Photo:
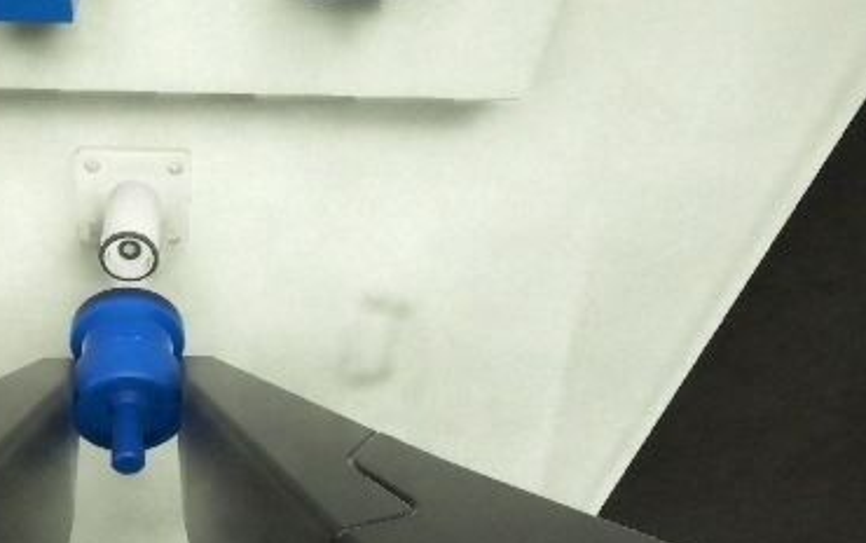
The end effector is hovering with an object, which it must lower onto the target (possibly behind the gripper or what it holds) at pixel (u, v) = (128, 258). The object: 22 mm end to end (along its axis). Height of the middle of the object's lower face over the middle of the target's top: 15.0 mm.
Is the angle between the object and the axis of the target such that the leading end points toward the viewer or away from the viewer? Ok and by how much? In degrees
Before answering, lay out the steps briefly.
If it were straight, the object would be seen about 40° from end-on
It's seen about 40° from end-on
Its rear end leans 40 - 40 = 0°
=> 0°

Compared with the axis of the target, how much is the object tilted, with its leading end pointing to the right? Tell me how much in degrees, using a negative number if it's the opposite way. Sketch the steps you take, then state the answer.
Leading end at (127, 329)
20 mm back along its center line: (127, 450)
If it were straight, that would be at (117, 448)
The difference has a component of 10.5 px to the right
At about 9.3 px/mm, that's 10.5 / 9.3 = 1.1 mm
Its rear end leans asin(1.1 / 20) = 3° that way, so its leading end points to the left
=> -3
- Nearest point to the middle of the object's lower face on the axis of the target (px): (122, 326)
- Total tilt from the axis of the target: 3°
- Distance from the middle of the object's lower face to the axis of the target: 0.8 mm
